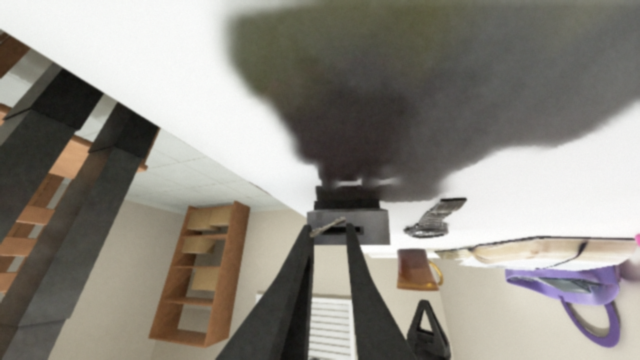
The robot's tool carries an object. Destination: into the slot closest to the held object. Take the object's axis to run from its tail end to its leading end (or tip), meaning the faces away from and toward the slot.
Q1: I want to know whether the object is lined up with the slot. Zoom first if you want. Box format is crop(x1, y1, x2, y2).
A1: crop(280, 170, 400, 290)
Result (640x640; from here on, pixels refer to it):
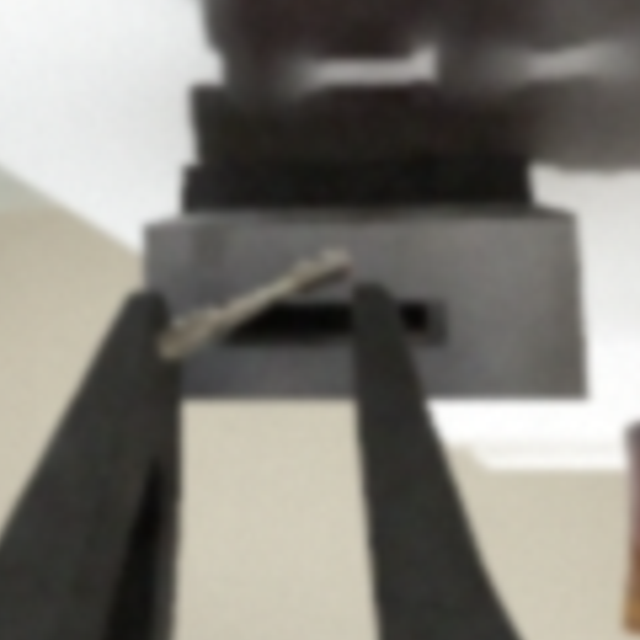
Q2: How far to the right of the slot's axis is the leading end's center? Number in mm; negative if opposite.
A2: -7.0
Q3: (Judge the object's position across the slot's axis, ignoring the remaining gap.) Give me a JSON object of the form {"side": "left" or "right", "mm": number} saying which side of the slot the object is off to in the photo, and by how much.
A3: {"side": "left", "mm": 7.0}
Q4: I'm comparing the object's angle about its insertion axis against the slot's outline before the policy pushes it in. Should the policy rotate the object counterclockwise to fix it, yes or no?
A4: No.
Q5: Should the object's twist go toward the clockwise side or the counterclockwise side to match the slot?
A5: clockwise
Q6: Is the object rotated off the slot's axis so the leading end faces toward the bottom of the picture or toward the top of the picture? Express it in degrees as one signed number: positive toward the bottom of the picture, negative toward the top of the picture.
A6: 6.4
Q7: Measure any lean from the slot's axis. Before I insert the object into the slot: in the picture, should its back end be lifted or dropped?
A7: Dropped
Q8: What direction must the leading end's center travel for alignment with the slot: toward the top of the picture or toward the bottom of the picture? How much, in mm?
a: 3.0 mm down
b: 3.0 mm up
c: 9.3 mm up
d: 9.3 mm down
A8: a
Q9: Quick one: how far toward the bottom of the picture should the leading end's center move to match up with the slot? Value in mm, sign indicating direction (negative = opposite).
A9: 3.0
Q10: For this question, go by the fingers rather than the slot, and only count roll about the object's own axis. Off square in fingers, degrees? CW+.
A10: -23.0°
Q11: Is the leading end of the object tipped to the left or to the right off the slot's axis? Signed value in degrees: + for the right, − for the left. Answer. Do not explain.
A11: 0.5
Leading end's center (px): (261, 299)
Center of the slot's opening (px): (329, 324)
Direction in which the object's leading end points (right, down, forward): [0.14, 0.21, 0.97]
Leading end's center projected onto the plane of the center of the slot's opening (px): (264, 295)
